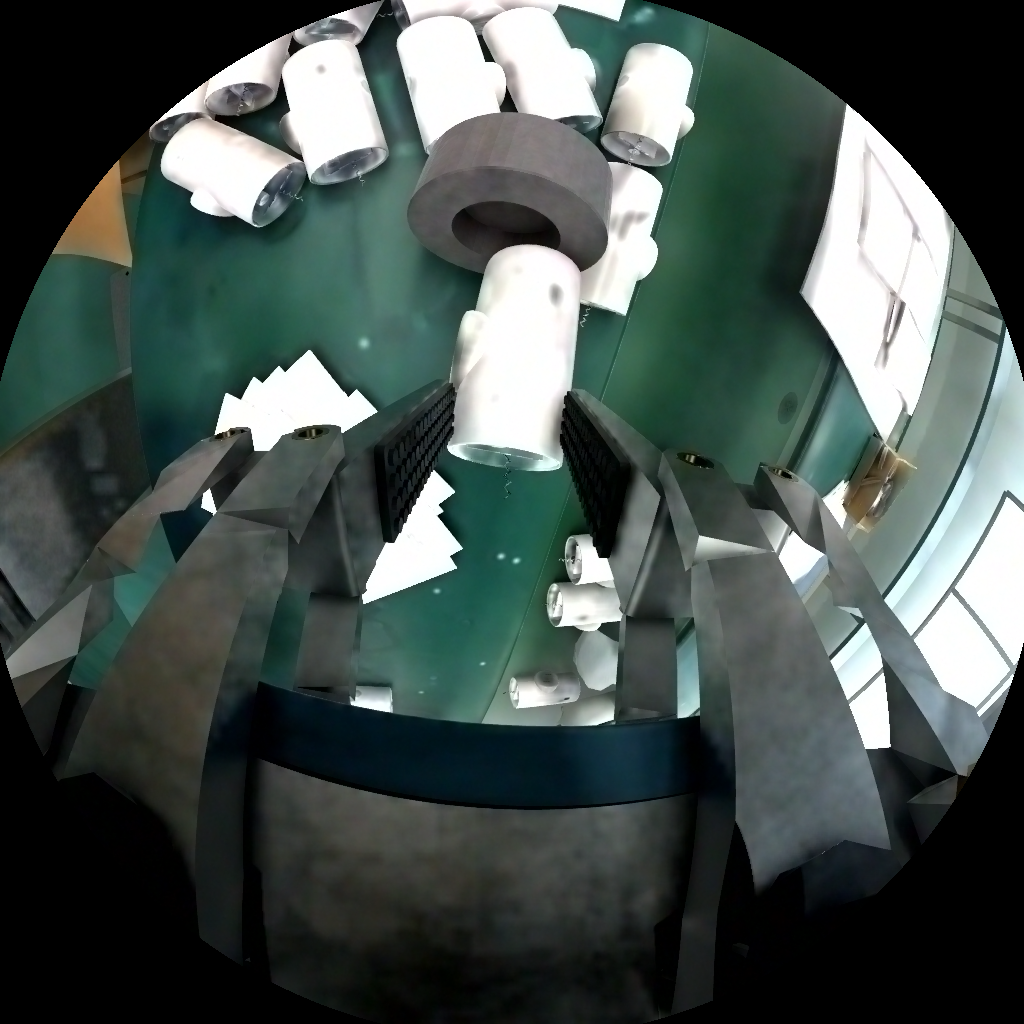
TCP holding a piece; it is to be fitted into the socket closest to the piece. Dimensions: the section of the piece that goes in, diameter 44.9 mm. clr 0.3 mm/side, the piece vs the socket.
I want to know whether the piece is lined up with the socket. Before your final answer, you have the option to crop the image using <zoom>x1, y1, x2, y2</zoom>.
<zoom>270, 100, 720, 550</zoom>
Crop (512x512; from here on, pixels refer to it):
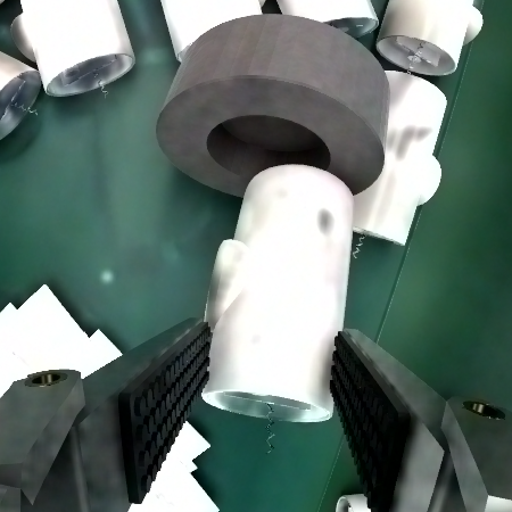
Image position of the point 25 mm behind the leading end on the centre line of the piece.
(292, 243)
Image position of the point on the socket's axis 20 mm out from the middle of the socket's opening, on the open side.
(258, 195)
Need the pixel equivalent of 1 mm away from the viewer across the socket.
1.4
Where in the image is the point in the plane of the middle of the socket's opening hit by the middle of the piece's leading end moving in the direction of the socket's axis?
(302, 188)
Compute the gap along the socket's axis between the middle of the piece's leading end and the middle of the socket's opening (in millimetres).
4.3
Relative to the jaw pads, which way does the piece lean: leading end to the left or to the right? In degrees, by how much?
4° right
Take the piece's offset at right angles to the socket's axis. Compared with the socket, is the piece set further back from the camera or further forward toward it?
Further back
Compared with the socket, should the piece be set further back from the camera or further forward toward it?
Further forward
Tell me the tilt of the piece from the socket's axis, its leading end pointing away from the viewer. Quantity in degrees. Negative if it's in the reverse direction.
10
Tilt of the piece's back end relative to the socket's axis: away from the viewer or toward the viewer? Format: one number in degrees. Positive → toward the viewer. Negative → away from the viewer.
10
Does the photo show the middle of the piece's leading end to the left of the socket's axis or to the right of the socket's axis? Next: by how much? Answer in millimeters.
15.8 mm right
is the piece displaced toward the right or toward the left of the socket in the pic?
toward the right
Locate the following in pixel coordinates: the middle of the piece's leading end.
(300, 197)
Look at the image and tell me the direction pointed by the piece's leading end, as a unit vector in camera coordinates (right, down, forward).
[0.15, -0.99, 0.05]
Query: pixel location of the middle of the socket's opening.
(268, 153)
